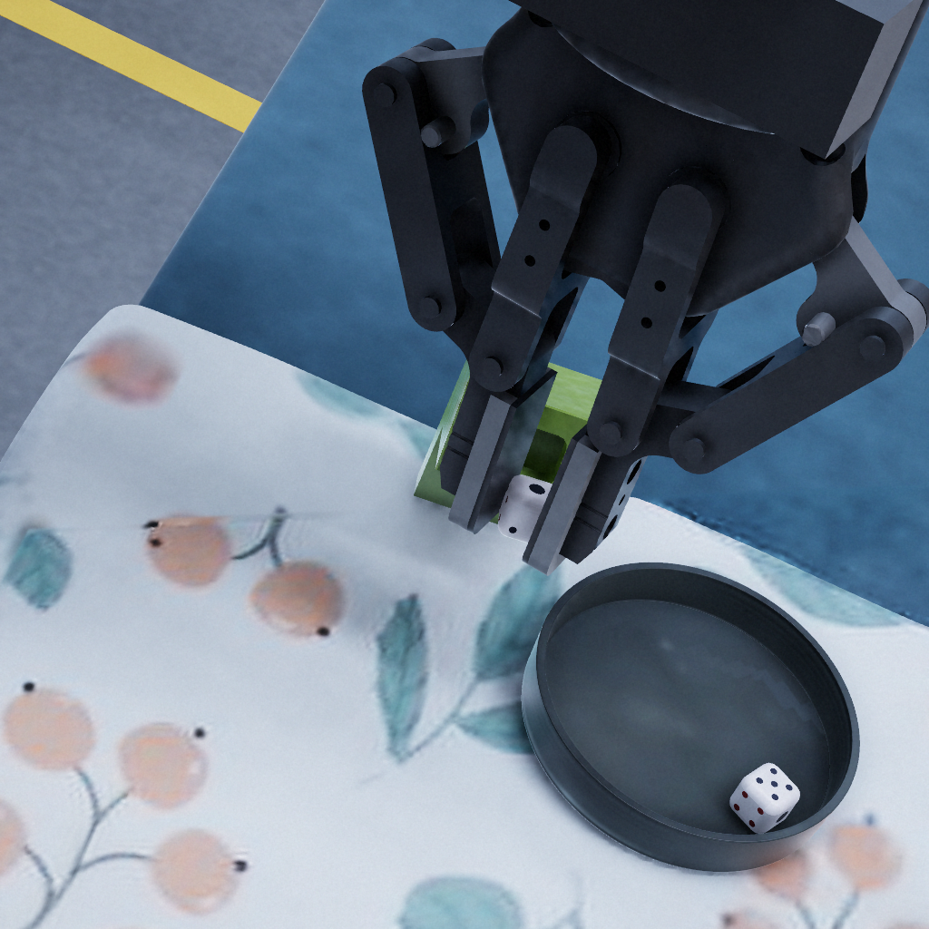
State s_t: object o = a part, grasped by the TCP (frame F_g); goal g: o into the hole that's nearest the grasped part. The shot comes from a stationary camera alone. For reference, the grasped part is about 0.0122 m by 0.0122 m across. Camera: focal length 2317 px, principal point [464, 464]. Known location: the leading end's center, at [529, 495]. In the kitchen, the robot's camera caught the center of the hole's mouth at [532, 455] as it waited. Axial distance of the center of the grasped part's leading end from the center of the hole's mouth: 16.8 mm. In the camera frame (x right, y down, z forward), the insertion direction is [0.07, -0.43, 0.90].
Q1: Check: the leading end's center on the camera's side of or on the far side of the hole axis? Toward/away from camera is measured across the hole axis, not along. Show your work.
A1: Leading end at [529, 495], hole at [532, 455]
Gap along the axis ≈ 16.8 mm
Pushed straight in, it lands at [532, 464]
Its miss has a component of 9.3 px away from the camera
Scale that way ≈ 3.76 px/mm
Offset = 9.3 / 3.76 = 2.5 mm
Answer: far side
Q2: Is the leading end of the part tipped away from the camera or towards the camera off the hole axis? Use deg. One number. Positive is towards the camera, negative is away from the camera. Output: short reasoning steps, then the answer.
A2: Leading end at [529, 495]
10 mm back along its center line: [527, 519]
If it were straight, that would be at [527, 515]
The difference has a component of 4.1 px away from the camera
At about 3.88 px/mm, that's 4.1 / 3.88 = 1.1 mm
Its tail end leans asin(1.1 / 10) = 6° that way, so its leading end points towards the camera
Answer: 6
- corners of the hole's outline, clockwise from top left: [514, 421], [570, 439], [550, 489], [495, 470]
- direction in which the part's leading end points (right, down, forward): [0.06, -0.52, 0.85]
